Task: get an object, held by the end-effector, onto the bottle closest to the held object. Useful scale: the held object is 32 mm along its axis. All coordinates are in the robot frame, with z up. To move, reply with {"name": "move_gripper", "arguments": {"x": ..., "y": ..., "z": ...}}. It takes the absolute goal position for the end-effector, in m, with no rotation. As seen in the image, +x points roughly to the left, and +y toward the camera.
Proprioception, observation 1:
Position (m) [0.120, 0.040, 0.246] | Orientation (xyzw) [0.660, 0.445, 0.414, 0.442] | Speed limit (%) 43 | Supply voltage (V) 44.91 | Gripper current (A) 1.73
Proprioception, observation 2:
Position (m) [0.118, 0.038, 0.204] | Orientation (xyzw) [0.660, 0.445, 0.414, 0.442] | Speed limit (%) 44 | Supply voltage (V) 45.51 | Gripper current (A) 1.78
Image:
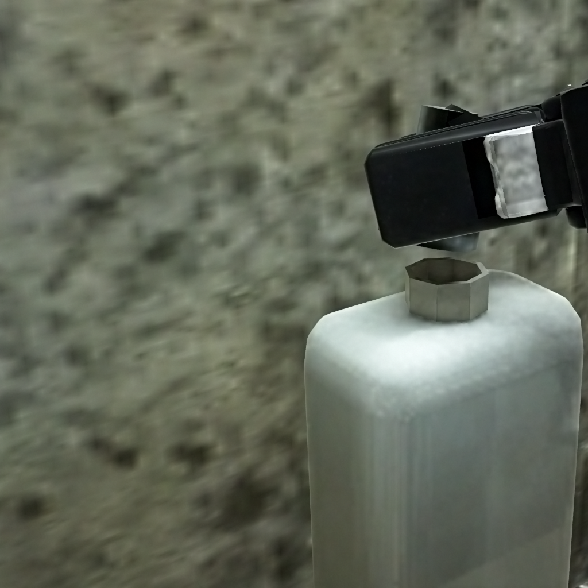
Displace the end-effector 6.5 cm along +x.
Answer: {"name": "move_gripper", "arguments": {"x": 0.183, "y": 0.038, "z": 0.204}}
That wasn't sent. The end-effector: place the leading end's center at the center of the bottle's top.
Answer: {"name": "move_gripper", "arguments": {"x": 0.113, "y": 0.038, "z": 0.196}}
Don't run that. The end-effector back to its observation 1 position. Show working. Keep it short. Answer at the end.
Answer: Now at [0.118, 0.038, 0.204]
Move by [0.002, 0.002, 0.042]
x: 0.118 + 0.002 = 0.120
y: 0.038 + 0.002 = 0.040
z: 0.204 + 0.042 = 0.246
=> {"name": "move_gripper", "arguments": {"x": 0.120, "y": 0.040, "z": 0.246}}
